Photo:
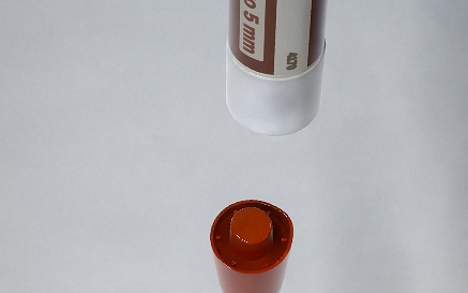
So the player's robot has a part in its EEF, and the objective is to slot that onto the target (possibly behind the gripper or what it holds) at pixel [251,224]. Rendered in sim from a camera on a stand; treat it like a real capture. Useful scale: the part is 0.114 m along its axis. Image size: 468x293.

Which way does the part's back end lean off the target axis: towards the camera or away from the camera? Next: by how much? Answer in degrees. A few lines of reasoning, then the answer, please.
Bottom at (273, 99)
20 mm back along its center line: (276, 27)
If it were straight, that would be at (275, 40)
The difference has a component of 13.1 px away from the camera
At about 4.8 px/mm, that's 13.1 / 4.8 = 2.7 mm
Its back end leans asin(2.7 / 20) = 8° that way, so its bottom points towards the camera
Answer: 8° away
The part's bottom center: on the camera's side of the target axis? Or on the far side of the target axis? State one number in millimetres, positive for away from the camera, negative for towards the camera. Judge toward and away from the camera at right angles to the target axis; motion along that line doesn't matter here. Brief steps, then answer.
Bottom at (273, 99), target at (251, 224)
Gap along the axis ≈ 59.5 mm
Pushed straight on, it lands at (269, 240)
Its miss has a component of 15.6 px towards the camera
Scale that way ≈ 4.12 px/mm
Offset = 15.6 / 4.12 = 3.8 mm
Answer: -3.8
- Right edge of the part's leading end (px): (321, 100)
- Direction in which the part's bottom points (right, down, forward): [-0.04, 0.56, 0.83]
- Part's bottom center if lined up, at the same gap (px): (252, 81)
